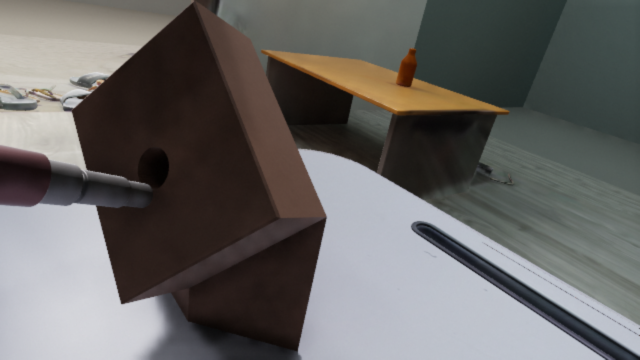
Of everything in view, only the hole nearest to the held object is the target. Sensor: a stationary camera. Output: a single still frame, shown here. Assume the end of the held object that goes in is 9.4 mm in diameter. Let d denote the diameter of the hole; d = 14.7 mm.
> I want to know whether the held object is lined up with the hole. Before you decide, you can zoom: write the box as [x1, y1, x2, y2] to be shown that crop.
[0, 80, 200, 280]
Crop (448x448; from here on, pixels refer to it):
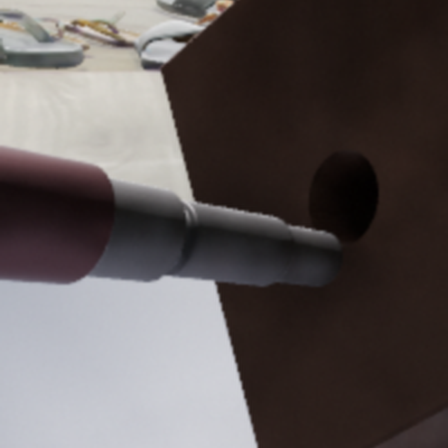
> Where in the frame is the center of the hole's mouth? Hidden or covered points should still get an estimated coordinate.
[342, 198]
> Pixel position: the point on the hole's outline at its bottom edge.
[337, 246]
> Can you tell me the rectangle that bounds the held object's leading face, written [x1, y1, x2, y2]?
[307, 233, 347, 287]
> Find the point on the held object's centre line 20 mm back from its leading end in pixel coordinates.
[193, 240]
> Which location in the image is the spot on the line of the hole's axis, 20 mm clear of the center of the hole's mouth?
[214, 181]
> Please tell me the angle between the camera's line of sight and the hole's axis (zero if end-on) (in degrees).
50 degrees
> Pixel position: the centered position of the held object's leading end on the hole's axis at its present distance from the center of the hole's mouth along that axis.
[324, 195]
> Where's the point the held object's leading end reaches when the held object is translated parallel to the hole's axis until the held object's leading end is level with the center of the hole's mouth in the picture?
[345, 261]
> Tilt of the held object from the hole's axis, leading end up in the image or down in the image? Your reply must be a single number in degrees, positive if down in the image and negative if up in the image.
5
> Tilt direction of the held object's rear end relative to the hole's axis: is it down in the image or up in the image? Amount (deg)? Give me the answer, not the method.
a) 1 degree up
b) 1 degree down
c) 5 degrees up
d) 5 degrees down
c
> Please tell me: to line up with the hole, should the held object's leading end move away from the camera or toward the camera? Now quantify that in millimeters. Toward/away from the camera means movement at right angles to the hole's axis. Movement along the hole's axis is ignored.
away, 2.0 mm
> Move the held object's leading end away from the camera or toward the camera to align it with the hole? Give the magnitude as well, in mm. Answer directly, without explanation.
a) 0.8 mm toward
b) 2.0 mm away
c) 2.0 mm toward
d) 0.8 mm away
b
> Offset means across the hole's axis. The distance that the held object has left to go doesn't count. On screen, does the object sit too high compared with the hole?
No
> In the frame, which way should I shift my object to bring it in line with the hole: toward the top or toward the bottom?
top
